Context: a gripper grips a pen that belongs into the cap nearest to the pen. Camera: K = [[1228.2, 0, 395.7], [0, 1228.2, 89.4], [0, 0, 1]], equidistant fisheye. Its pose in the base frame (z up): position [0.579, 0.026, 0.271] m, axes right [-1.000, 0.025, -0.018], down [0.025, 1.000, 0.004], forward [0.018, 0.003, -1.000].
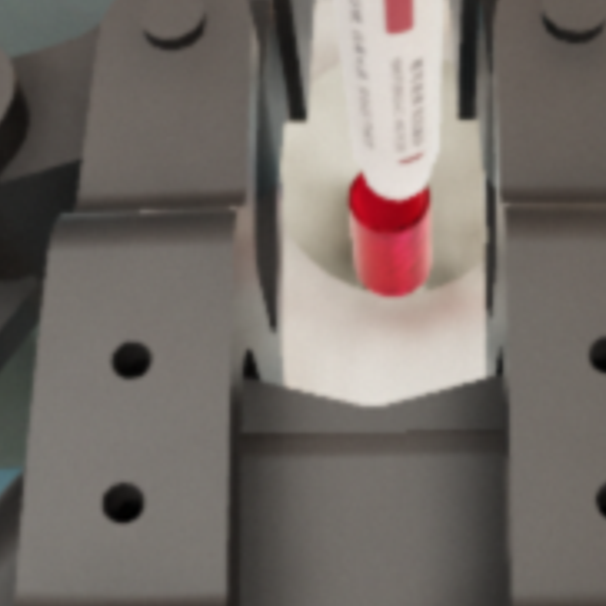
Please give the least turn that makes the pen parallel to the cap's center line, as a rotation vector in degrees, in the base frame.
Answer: [7, 0, 0]
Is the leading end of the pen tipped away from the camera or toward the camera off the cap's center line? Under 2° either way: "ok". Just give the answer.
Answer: away
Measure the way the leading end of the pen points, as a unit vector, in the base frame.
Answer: [0.01, 0.43, -0.90]
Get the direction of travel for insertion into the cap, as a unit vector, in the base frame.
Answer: [0.01, 0.54, -0.84]
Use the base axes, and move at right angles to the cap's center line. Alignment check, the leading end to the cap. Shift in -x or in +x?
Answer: +x
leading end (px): (398, 193)
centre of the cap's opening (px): (389, 196)
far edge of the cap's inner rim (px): (387, 165)
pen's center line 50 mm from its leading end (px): (392, 75)
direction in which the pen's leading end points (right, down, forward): [0.02, 0.43, 0.90]
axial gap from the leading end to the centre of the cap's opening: 4.1 mm
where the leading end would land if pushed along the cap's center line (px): (399, 203)
